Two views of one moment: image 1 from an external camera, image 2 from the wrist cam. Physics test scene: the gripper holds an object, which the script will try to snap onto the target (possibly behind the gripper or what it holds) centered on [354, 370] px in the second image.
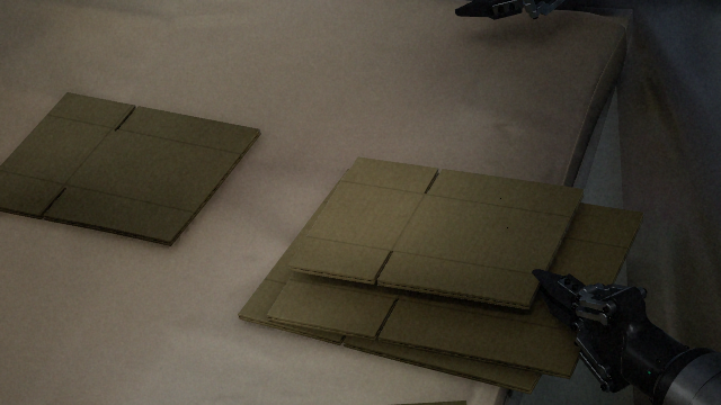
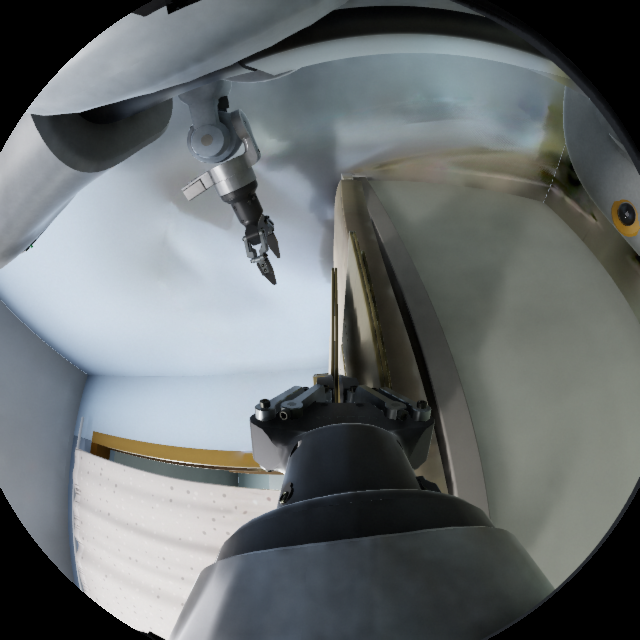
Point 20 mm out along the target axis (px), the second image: [339, 372]
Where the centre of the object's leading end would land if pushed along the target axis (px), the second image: [353, 369]
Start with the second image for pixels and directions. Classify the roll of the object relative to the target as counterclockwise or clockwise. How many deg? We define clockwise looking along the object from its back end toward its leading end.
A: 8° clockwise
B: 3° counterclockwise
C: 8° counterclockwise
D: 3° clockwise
B
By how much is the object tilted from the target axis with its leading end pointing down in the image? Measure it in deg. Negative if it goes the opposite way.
7
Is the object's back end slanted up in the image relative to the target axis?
Yes
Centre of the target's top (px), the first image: [457, 263]
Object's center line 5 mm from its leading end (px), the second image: [330, 371]
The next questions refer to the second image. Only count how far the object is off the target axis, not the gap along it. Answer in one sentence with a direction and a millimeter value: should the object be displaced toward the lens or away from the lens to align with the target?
It should be displaced 18.3 mm toward the lens.
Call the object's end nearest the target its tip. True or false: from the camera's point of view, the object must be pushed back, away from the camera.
False
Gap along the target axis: 25.0 mm
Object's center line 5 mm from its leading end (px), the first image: [439, 228]
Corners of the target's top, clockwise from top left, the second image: [348, 230], [391, 459], [355, 451], [341, 339]
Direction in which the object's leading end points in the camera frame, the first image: [0.04, 0.83, 0.55]
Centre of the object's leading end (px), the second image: [334, 371]
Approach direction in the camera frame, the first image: [0.11, 0.77, 0.62]
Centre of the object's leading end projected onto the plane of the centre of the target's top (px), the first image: [441, 254]
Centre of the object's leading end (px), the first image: [439, 232]
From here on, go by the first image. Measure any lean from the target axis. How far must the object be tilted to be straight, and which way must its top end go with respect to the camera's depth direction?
5 degrees, top end toward the camera
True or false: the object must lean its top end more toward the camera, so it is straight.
True
